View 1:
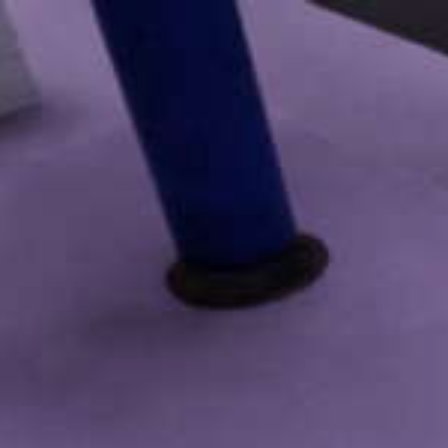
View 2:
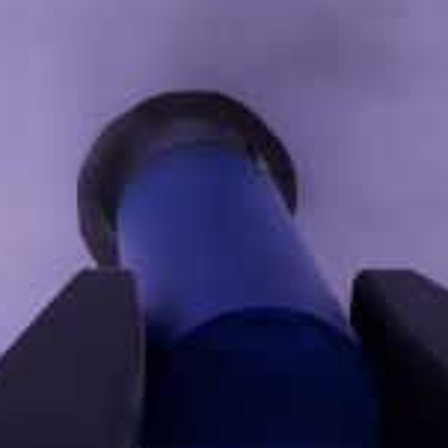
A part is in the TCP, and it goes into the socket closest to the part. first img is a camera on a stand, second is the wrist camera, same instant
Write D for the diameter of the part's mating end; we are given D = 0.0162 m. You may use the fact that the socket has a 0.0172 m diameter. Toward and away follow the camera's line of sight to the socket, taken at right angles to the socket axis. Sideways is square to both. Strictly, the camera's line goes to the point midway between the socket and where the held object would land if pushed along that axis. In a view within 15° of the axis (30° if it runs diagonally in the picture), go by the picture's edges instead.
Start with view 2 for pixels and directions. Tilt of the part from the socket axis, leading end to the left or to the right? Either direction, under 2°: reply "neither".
neither
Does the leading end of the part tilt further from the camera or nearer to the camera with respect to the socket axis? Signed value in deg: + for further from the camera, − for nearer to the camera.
0
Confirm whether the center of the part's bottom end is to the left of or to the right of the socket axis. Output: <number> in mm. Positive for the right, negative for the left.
0.6
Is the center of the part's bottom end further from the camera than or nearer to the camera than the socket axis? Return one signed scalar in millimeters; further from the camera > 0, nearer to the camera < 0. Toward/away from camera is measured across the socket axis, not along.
1.5
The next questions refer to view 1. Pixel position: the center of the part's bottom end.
[240, 249]
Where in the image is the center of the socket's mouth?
[248, 266]
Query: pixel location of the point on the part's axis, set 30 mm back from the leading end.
[171, 21]
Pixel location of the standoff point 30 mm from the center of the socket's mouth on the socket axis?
[176, 42]
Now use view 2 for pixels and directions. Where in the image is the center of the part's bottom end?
[199, 219]
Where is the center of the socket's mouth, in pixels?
[186, 202]
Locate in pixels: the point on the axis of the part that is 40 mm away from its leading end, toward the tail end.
[244, 368]
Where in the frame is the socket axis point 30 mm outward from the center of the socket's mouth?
[221, 299]
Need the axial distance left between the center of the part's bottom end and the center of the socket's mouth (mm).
2.0 mm
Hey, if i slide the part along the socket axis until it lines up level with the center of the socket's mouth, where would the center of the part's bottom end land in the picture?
[197, 214]
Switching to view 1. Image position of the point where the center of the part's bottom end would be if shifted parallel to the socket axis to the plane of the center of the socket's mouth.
[244, 262]
